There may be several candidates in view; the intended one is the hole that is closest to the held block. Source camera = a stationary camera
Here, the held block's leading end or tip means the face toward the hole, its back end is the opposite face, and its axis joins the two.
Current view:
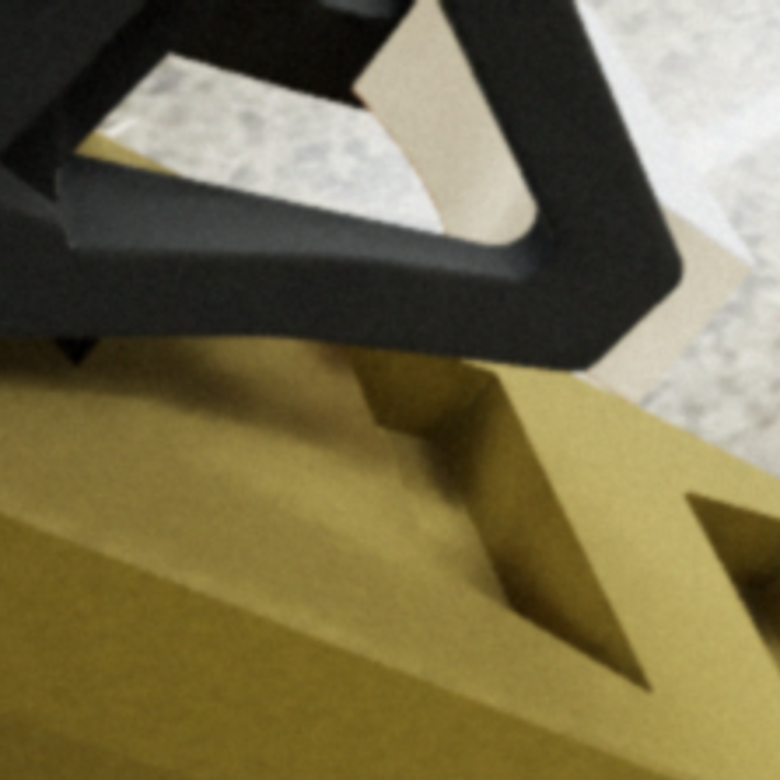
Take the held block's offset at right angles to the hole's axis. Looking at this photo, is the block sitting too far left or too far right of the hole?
It's sitting too far left.
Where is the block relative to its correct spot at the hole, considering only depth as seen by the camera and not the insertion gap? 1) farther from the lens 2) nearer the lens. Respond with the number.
1
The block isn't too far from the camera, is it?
Yes, it is.
